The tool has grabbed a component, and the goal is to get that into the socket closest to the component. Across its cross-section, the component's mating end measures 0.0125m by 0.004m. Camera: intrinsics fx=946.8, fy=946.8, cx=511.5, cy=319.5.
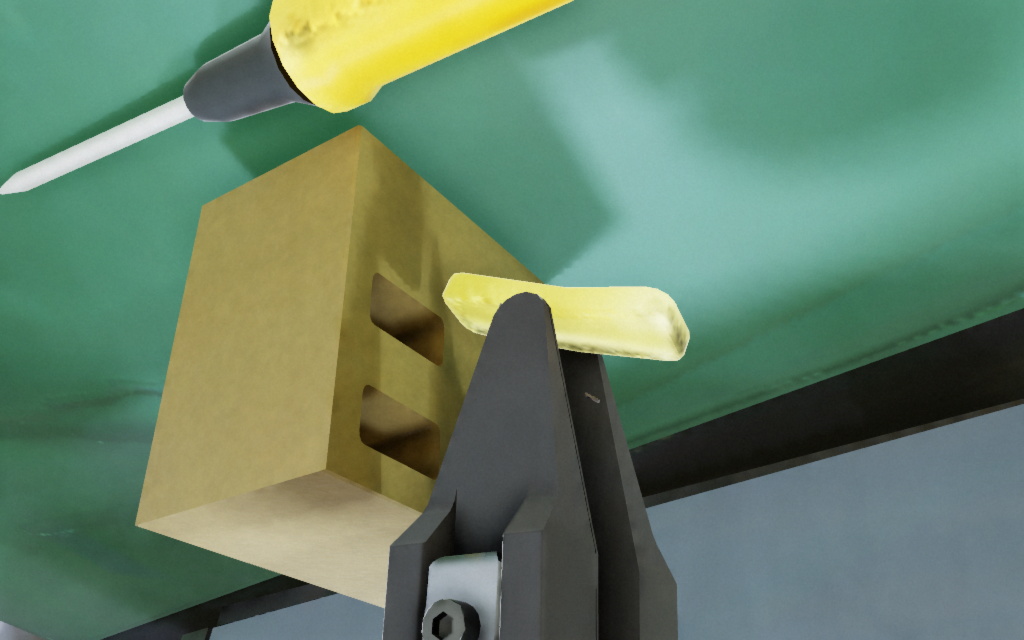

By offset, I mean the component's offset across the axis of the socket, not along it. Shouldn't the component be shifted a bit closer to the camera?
No
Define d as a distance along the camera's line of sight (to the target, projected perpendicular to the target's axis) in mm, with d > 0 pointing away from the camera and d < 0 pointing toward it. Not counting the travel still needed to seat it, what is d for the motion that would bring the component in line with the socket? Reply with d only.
2.4
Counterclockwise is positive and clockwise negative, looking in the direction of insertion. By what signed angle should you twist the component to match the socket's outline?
+6°
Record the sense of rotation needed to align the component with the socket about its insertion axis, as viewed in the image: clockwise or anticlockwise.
anticlockwise
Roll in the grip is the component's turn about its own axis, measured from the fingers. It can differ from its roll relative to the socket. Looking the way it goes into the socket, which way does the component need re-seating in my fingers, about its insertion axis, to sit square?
Counterclockwise
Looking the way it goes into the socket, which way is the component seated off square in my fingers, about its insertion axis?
Clockwise
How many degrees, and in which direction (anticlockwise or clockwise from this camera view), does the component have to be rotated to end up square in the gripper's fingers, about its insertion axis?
11°, anticlockwise
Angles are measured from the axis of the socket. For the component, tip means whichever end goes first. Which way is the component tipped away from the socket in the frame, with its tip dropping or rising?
rising
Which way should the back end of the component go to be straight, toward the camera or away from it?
Away from the camera, by 9°.
